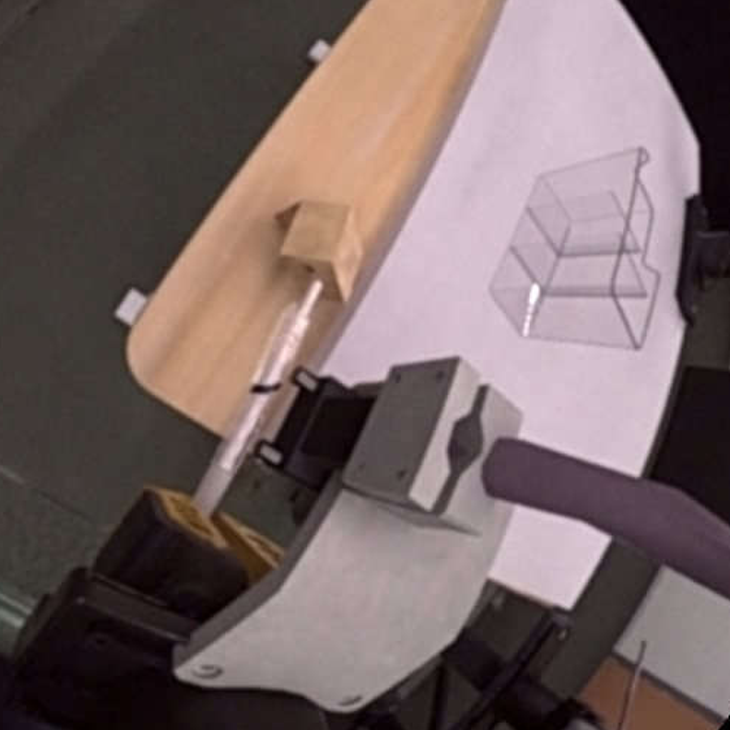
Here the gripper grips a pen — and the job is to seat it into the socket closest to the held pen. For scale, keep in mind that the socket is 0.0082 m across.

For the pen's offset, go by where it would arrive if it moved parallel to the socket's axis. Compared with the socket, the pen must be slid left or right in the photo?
Left
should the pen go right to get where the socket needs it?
no
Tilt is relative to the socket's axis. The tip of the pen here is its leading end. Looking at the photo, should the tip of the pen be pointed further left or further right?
It should be pointed further left.
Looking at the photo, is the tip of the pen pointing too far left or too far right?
It's pointing too far right.
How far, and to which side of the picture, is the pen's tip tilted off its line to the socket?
5° to the right
